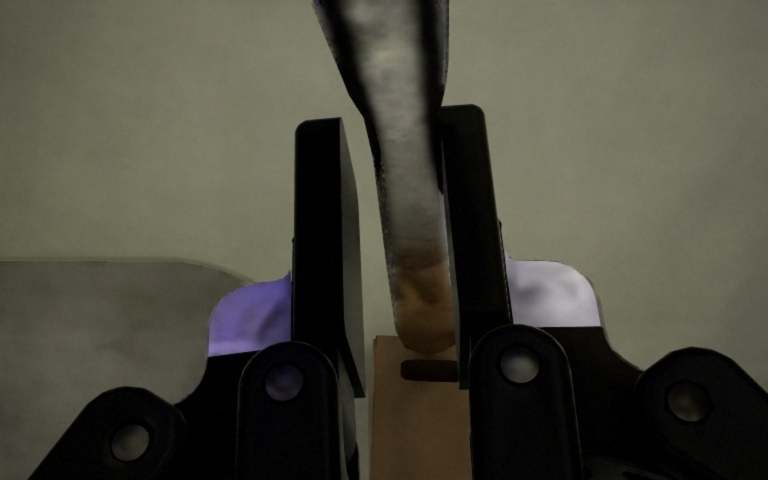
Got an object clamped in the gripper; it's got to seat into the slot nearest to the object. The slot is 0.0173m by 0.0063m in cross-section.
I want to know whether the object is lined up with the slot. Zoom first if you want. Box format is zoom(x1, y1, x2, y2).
zoom(290, 130, 580, 420)
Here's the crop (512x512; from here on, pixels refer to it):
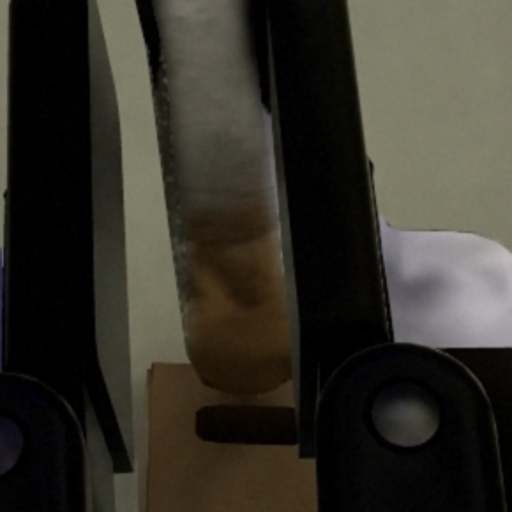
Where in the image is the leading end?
[250, 385]
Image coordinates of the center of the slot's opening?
[255, 425]
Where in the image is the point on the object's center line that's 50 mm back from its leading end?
[232, 251]
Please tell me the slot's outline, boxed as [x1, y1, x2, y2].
[194, 404, 316, 445]
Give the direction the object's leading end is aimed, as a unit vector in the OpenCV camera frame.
[0.09, 0.42, 0.91]
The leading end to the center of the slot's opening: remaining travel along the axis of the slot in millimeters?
3.5 mm
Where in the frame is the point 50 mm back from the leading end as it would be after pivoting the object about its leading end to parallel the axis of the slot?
[275, 166]
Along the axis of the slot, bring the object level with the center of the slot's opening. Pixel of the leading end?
[249, 397]
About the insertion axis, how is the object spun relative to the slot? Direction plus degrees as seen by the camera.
CCW 5°
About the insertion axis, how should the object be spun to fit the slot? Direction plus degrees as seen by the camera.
CW 5°
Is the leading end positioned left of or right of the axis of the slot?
Left
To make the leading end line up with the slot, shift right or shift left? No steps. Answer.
Right
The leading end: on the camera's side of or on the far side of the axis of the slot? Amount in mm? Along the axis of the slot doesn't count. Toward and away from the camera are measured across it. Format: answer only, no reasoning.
Far side, 4.3 mm
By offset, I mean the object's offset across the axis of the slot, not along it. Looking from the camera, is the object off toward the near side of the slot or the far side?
Far side
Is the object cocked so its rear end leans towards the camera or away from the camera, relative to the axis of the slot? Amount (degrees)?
Towards, 14°
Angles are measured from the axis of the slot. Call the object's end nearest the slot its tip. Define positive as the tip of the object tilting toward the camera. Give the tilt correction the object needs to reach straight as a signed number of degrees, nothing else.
14
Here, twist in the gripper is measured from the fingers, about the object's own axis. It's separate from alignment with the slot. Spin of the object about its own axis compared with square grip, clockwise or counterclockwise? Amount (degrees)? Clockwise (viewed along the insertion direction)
Counterclockwise, 2°
